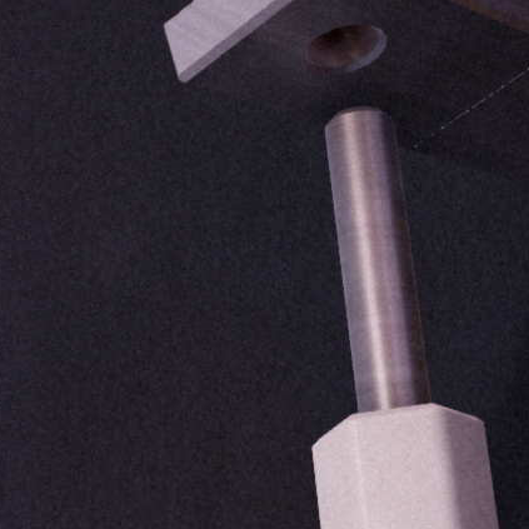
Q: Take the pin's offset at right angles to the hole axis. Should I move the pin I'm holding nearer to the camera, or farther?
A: I should move it nearer.

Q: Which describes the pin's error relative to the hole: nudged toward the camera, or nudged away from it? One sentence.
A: It's nudged away from the camera.

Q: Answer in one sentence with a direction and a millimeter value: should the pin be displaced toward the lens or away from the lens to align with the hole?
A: It should be displaced 5.6 mm toward the lens.

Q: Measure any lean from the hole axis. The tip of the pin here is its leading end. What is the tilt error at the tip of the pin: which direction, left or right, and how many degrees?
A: Right, 9°
